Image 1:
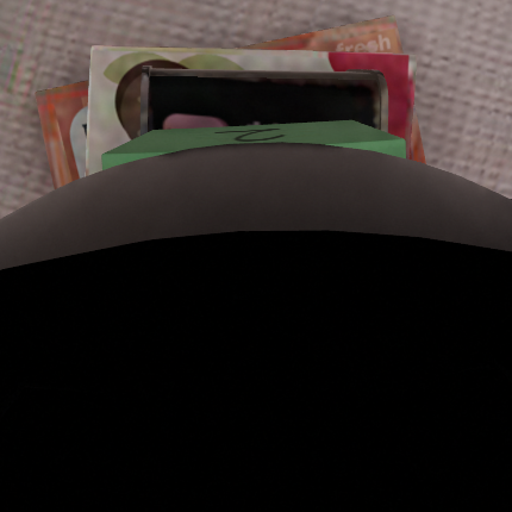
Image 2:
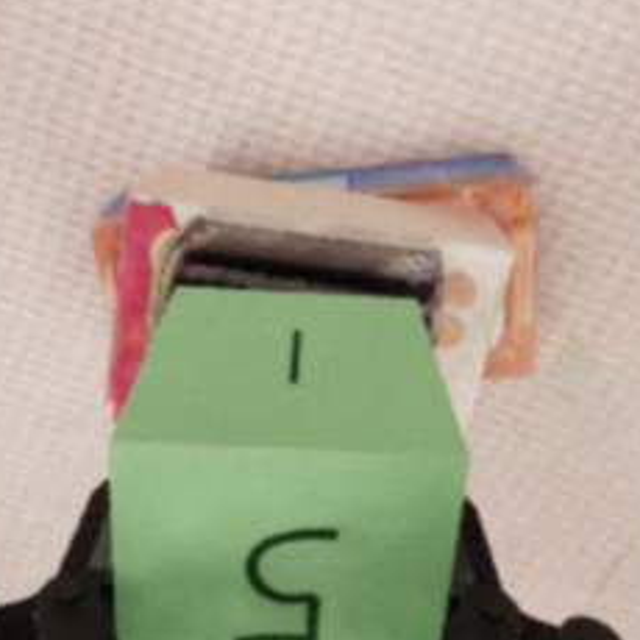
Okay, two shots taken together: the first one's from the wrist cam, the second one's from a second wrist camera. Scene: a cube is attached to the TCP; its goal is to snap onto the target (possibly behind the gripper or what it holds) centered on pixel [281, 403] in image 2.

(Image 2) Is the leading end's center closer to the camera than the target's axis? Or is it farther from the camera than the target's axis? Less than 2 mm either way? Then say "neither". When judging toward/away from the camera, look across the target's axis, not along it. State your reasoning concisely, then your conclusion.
Image 2: leading end at (290, 395), target at (281, 403)
Image 1: leading end at (257, 224), target at (263, 194)
Let g be the gap along the axis, d the offset away from image 2's camera, and s the offset to the right in image 2
s ≈ 2.5 mm
In image 2 it looks -2.8 mm out along the axis: 0.55 g + 0.83 d - 0.01 s = -2.8
In image 1 it looks 9.0 mm out along the axis: 0.22 g - 0.9 d - 0.37 s = 9.0
Solving: g = 8.5 mm, d = -9.0 mm
Answer: closer

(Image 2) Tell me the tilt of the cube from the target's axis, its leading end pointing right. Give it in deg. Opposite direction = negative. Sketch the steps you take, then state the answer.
Leading end at (290, 395)
50 mm back along its center line: (285, 520)
If it were straight, that would be at (273, 515)
The difference has a component of 12.3 px right
At about 4.31 px/mm, that's 12.3 / 4.31 = 2.9 mm
Its back end leans asin(2.9 / 50) = 3° that way, so its leading end points left
Answer: -3

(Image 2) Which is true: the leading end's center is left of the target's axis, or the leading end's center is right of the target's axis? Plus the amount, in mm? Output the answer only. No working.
right, 2.5 mm

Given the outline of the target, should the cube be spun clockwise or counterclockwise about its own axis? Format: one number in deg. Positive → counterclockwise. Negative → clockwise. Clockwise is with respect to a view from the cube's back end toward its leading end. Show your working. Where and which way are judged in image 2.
Across its leading end, its midline runs from (175, 389) to (404, 401)
Matched to the target, that would run from (176, 383) to (403, 407)
So it's rolled about 4° counterclockwise
Answer: -4

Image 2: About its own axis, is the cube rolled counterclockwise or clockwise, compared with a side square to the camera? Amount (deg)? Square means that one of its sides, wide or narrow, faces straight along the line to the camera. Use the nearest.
clockwise, 1 degree
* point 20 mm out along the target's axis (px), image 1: (268, 207)
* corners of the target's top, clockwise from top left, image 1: (138, 83), (388, 87), (378, 292), (139, 294)
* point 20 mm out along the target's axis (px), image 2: (275, 442)
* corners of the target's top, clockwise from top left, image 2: (149, 271), (443, 312), (400, 522), (136, 485)
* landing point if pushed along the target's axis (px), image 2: (293, 380)
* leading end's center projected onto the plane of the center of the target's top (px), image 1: (255, 218)

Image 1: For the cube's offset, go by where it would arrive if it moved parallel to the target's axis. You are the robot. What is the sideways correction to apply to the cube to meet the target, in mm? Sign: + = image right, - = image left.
+2.8 mm

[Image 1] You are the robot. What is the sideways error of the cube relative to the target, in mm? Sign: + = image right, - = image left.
-2.8 mm
